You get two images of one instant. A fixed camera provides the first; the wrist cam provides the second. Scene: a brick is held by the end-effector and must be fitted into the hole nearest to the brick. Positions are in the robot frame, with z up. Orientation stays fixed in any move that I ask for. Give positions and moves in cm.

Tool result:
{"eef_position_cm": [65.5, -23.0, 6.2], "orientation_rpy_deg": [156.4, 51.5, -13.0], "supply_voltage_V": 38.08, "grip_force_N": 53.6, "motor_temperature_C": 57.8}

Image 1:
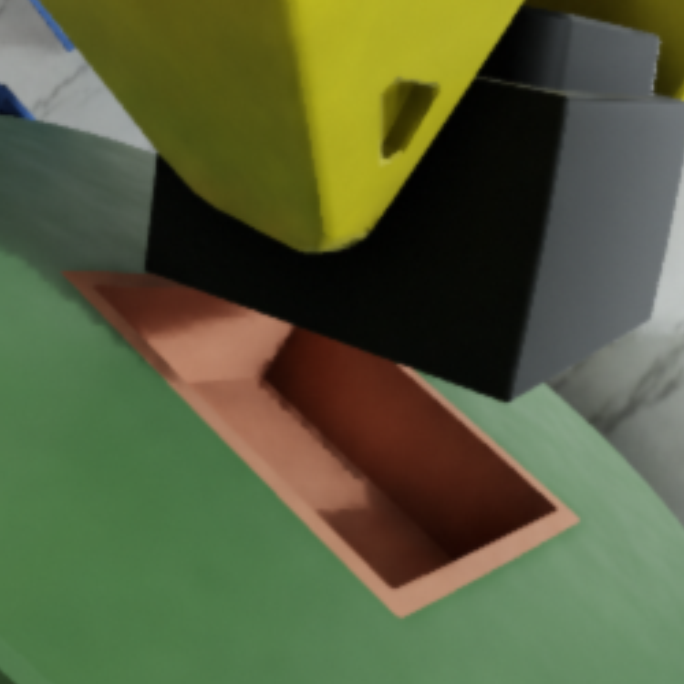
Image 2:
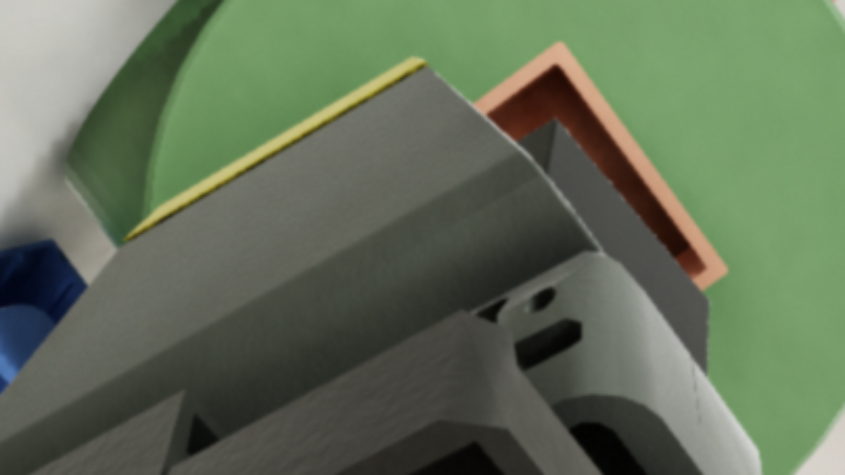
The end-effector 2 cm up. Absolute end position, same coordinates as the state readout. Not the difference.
[65.5, -23.0, 8.2]
